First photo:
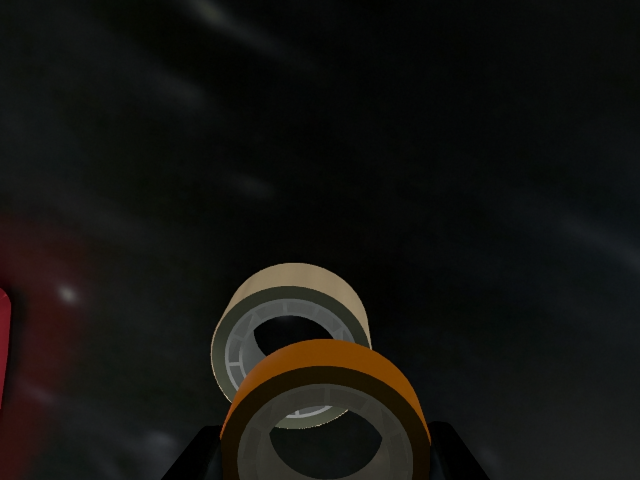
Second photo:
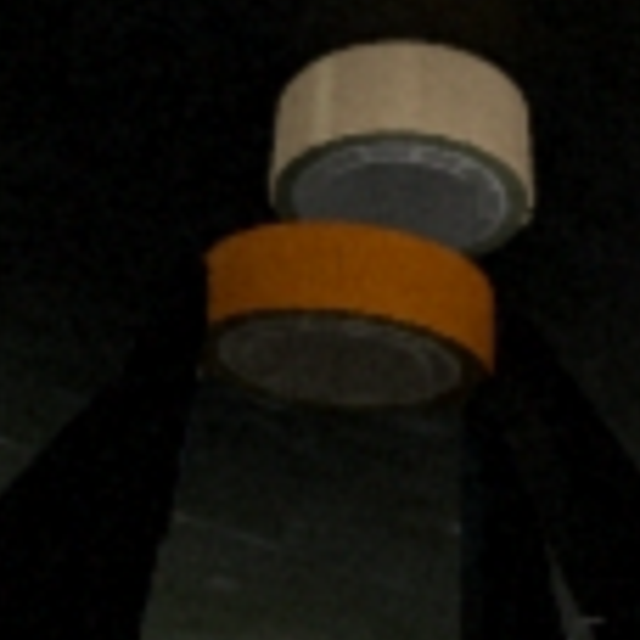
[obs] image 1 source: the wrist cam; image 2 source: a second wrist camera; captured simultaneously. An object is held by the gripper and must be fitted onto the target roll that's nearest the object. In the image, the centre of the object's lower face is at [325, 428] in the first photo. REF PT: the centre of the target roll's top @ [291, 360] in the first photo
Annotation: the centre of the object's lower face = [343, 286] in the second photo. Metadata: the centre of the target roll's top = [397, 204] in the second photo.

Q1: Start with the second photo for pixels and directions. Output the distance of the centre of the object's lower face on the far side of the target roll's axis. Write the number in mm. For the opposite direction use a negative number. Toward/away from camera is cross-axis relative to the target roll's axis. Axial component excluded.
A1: -7
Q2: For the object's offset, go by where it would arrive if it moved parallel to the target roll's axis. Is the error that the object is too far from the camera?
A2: No
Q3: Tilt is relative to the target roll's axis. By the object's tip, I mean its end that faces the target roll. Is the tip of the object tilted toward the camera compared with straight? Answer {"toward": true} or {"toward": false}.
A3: {"toward": true}
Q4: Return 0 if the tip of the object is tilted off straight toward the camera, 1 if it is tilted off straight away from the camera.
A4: 0
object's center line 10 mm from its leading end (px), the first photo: [325, 457]
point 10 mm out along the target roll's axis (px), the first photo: [287, 382]
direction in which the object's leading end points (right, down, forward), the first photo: [0.03, -0.19, 0.98]
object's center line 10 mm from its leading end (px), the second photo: [338, 350]
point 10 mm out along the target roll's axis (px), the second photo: [396, 258]
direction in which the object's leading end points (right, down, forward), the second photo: [0.14, -0.85, 0.51]
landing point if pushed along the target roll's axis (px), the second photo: [349, 177]
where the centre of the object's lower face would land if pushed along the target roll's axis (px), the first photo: [327, 379]
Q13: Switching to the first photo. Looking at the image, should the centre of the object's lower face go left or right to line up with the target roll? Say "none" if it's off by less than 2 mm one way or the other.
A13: left
